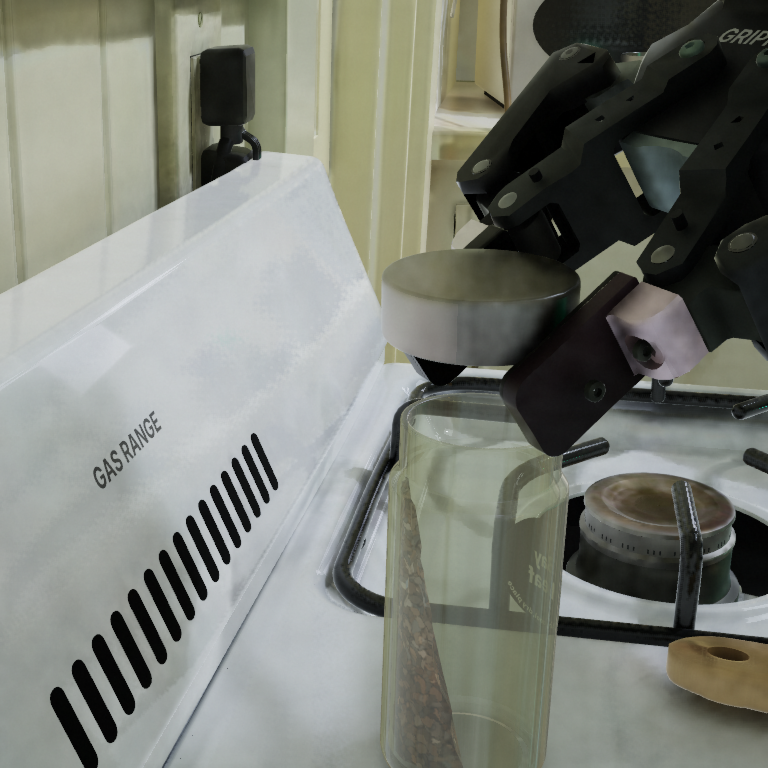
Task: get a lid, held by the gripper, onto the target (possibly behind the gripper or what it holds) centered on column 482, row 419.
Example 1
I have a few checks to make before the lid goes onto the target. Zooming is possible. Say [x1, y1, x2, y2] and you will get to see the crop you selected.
[310, 230, 610, 530]
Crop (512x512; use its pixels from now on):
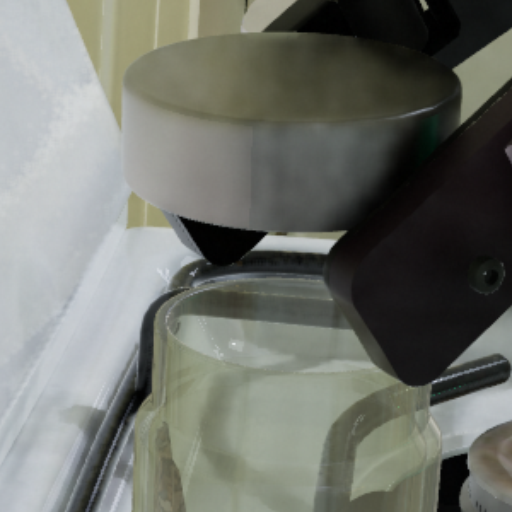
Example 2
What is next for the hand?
Swing the lid's rear end 2 degrees away from the camera, pivoting on its bottom. Shift the lid 1.8 mm right and 2.5 mm away from the camera. Then slide it straight on.
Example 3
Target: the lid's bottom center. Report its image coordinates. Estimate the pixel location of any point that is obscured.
(288,176)
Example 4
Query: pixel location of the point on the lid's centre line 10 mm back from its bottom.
(290,103)
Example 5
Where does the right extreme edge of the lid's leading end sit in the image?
(455,182)
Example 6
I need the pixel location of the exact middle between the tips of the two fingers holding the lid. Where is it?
(250,277)
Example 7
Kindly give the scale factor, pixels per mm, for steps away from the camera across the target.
2.6
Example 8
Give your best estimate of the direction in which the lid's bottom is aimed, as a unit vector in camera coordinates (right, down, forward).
[0.00, 0.93, 0.36]
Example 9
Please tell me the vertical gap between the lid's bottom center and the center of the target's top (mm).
21.3 mm
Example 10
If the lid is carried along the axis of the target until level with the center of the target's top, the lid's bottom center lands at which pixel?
(280,328)
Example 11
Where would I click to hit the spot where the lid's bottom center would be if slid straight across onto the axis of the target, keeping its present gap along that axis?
(302,172)
